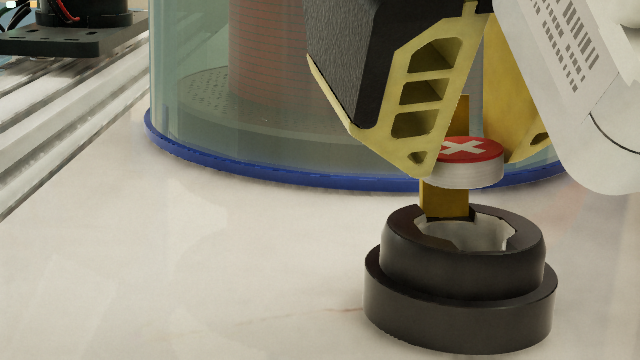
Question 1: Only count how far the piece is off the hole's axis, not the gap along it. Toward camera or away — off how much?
4.2 mm away from the camera.
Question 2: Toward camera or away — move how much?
4.2 mm toward the camera.
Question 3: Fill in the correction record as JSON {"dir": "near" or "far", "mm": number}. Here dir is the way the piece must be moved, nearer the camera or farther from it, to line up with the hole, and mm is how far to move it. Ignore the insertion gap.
{"dir": "near", "mm": 4.2}
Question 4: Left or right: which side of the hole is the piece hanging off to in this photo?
left
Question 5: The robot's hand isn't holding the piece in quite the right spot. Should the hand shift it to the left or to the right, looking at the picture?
It should shift it to the right.
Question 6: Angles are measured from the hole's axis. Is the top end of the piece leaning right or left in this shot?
Left.
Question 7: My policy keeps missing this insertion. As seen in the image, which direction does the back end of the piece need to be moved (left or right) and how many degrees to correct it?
Right, 5 degrees
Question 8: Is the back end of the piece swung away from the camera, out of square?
No
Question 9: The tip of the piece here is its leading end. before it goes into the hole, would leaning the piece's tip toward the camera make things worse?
no
